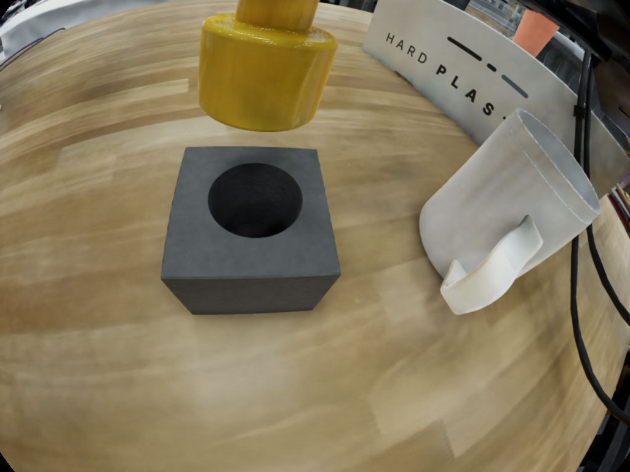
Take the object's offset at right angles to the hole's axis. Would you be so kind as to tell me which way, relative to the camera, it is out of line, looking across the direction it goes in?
Away from the camera

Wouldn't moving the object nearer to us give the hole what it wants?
Yes

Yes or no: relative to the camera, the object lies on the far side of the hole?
Yes

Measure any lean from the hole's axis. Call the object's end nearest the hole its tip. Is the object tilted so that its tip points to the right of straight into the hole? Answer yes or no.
no

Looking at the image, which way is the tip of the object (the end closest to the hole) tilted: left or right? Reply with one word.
left

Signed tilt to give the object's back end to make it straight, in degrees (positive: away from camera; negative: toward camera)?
-4°

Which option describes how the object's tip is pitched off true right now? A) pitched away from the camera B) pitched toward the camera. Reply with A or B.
B

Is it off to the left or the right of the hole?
left

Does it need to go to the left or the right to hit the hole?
right

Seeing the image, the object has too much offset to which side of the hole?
The left
